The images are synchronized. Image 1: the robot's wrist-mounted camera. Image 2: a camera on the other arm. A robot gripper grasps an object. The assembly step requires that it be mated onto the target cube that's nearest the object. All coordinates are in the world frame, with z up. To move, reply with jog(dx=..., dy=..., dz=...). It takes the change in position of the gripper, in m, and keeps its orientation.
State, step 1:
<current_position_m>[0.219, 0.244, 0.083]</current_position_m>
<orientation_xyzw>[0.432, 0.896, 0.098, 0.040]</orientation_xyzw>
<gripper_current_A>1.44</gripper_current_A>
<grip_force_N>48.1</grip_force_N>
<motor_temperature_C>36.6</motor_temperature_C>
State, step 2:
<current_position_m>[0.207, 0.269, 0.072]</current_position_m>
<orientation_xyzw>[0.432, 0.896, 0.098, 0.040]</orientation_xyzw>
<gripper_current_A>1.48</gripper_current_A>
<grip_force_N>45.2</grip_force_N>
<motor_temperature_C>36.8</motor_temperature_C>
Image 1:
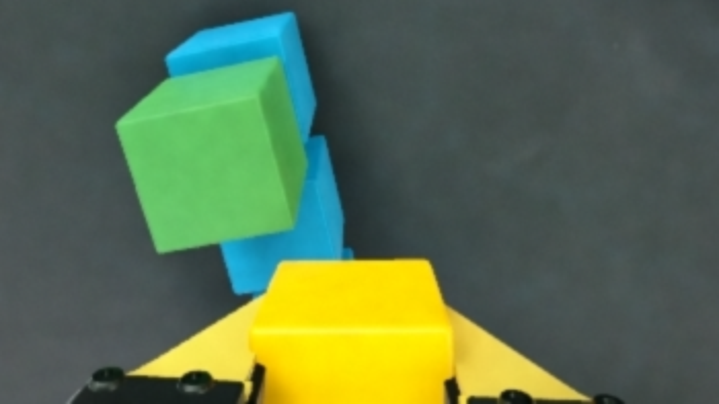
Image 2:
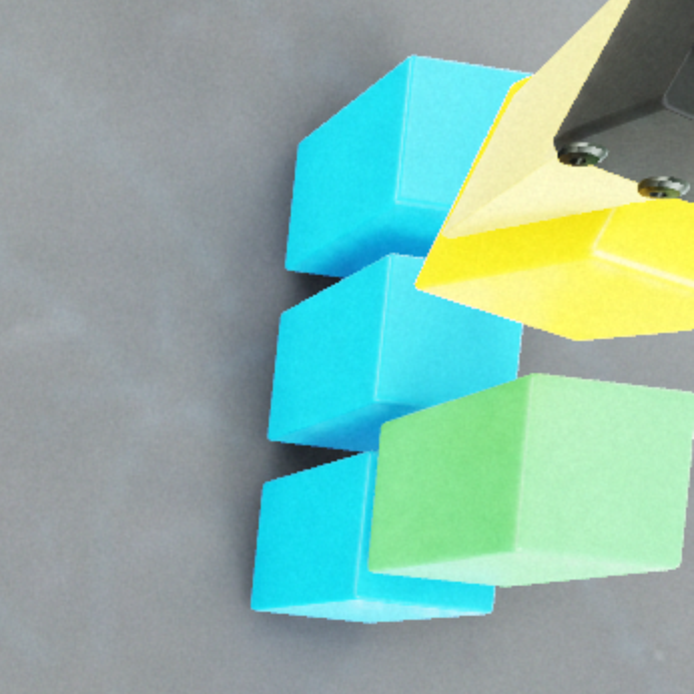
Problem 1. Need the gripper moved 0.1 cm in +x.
jog(dx=0.001, dy=0.000, dz=0.000)
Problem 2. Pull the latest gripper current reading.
1.48 A
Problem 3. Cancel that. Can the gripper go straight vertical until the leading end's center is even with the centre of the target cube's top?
jog(dx=0.000, dy=0.000, dz=-0.037)
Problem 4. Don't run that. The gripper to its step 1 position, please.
jog(dx=0.012, dy=-0.025, dz=0.011)
